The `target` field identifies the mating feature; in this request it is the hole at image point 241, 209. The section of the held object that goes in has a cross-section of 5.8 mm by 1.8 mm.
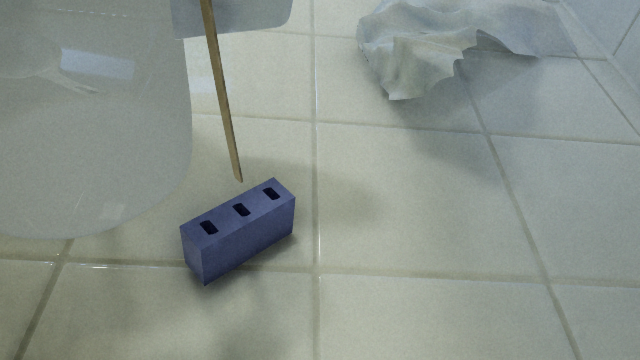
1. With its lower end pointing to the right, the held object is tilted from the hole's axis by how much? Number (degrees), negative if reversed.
5
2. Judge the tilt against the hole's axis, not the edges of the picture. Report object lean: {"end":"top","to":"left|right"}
{"end":"top","to":"left"}
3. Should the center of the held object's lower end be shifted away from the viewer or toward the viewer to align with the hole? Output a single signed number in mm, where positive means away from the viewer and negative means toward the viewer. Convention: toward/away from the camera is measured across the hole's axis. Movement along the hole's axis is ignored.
-6.2
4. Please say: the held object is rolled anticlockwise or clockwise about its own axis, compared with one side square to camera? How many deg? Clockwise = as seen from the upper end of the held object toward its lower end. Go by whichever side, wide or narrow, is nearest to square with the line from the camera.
30° anticlockwise
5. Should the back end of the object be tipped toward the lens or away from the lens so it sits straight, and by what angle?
Away from the lens, 4°
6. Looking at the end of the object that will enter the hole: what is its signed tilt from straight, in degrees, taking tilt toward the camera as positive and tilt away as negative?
-4°
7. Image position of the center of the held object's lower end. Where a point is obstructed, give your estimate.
(238, 179)
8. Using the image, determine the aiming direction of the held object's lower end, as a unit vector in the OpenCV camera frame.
[-0.03, 0.66, 0.75]
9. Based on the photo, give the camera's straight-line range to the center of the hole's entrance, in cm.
21.0 cm
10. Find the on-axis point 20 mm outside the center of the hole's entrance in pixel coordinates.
(240, 176)
